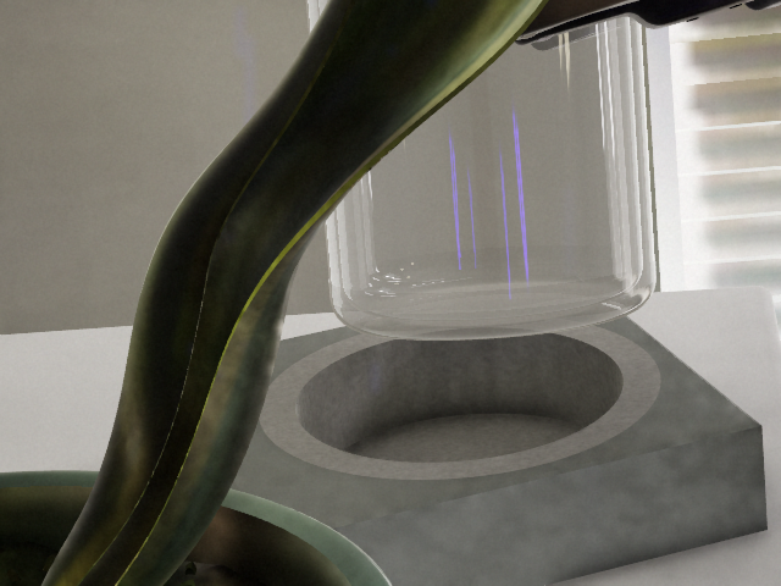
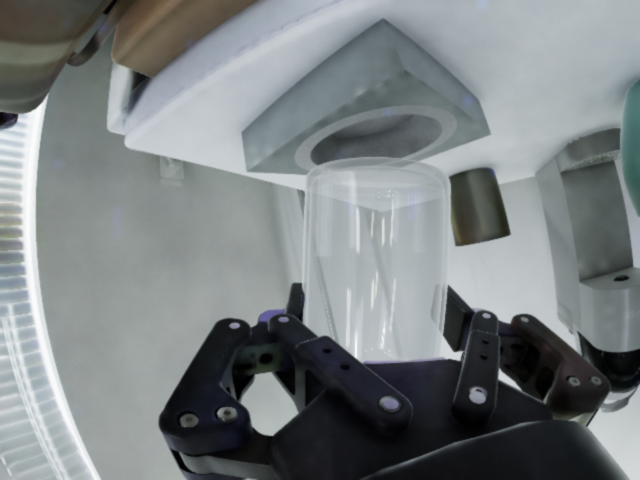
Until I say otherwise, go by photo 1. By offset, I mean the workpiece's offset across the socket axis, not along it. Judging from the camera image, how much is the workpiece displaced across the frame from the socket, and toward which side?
9.8 mm toward the right
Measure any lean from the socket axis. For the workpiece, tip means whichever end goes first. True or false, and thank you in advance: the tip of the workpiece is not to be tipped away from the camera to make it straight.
False
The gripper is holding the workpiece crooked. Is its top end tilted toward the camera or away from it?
away
